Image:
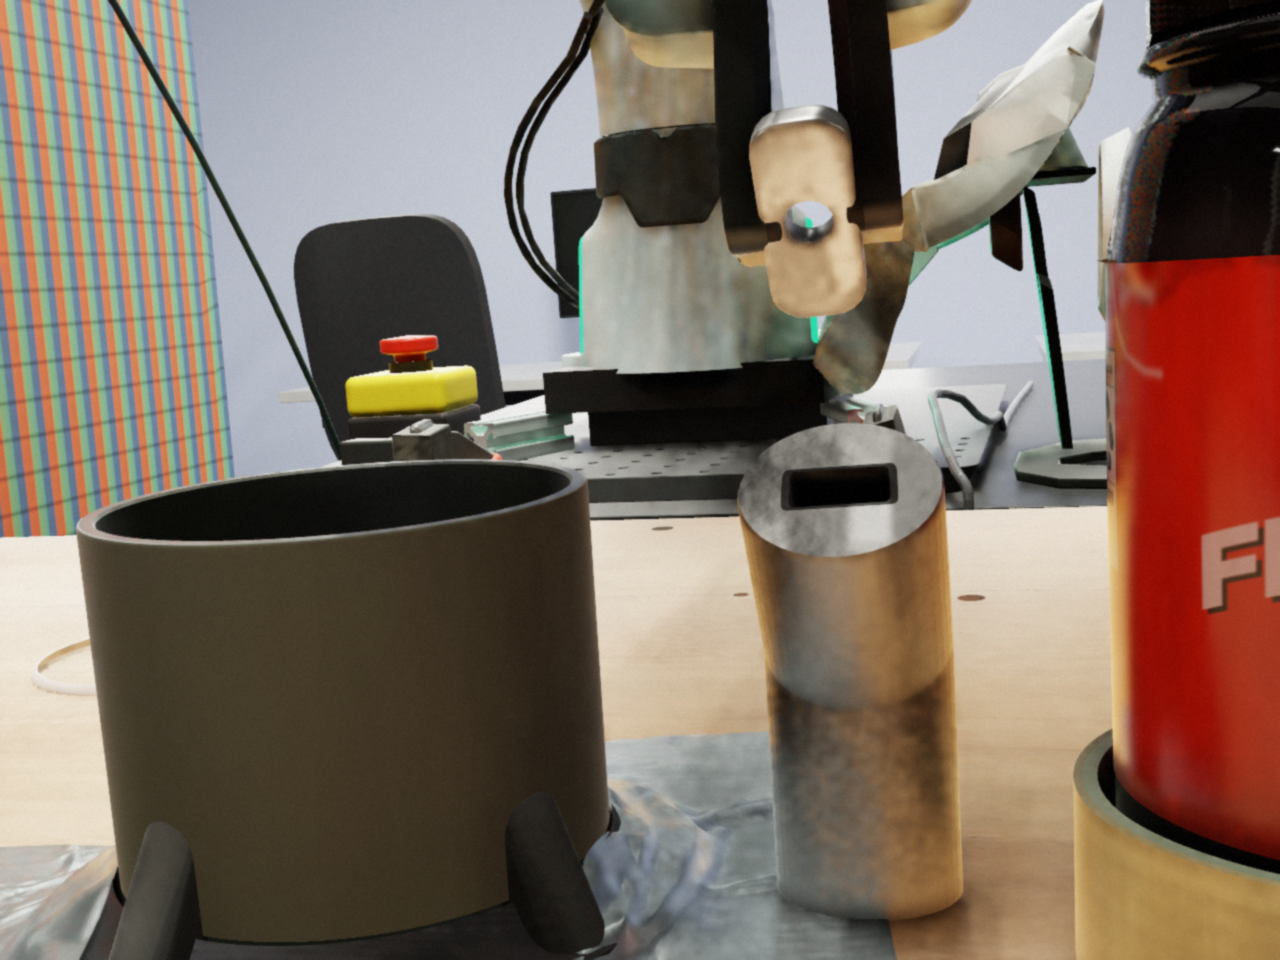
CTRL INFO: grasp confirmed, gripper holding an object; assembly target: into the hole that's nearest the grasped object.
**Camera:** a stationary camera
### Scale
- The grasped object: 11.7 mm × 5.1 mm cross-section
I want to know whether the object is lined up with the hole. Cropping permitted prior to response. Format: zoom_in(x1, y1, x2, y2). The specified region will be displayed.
zoom_in(500, 50, 1100, 650)
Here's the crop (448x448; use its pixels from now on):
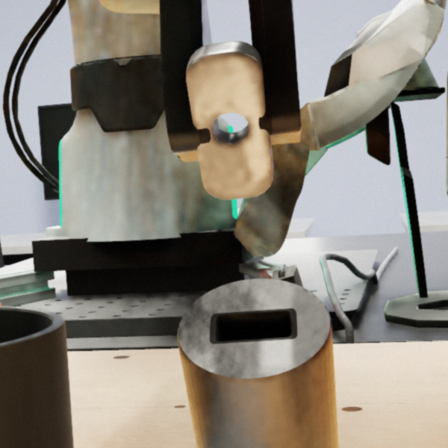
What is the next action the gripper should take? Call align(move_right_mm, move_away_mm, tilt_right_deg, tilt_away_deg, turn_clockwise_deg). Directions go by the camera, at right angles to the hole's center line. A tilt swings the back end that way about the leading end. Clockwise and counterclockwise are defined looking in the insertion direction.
align(-0.6, 4.4, 1, -6, -1)
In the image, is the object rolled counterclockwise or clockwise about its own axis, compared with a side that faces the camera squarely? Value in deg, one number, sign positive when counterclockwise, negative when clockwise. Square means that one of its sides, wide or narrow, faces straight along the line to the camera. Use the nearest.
-6
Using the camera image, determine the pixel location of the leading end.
[240, 192]
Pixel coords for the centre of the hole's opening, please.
[253, 325]
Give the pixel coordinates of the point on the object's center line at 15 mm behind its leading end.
[229, 109]
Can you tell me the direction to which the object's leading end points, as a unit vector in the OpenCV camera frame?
[0.19, 0.82, 0.54]
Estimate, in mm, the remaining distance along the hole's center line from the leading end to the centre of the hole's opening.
33.4 mm
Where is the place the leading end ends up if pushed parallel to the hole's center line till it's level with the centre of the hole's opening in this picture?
[258, 341]
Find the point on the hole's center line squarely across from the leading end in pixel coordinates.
[235, 178]
